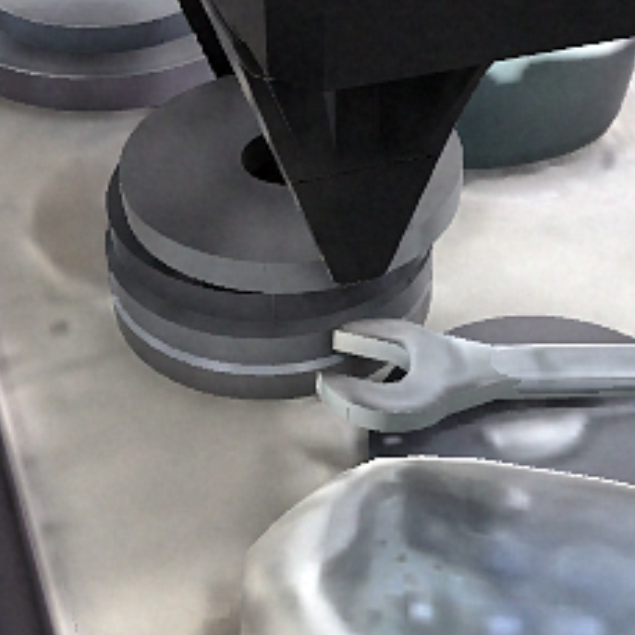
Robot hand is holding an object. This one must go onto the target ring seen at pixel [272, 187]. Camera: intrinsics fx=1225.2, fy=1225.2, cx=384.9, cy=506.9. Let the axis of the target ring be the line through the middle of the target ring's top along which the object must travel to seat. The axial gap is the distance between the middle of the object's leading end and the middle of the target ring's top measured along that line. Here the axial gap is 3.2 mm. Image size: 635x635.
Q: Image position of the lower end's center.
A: (293, 185)

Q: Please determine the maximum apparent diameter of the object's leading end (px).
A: 337 px

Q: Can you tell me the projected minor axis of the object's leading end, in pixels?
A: 196 px

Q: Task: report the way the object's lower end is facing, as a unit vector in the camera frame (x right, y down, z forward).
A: [0.01, 0.65, 0.76]

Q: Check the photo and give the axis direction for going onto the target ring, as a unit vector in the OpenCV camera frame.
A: [0.00, 0.65, 0.76]

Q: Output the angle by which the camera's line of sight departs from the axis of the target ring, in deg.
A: 55°

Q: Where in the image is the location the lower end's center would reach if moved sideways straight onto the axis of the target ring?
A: (271, 175)

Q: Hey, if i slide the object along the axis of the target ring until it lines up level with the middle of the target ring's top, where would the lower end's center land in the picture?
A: (294, 197)

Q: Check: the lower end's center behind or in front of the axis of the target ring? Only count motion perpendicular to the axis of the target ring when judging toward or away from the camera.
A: in front

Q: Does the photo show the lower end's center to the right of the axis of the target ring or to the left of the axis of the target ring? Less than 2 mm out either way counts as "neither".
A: right

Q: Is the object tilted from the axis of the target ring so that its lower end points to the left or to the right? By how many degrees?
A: right, 1°

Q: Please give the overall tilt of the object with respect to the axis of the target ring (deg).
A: 1°
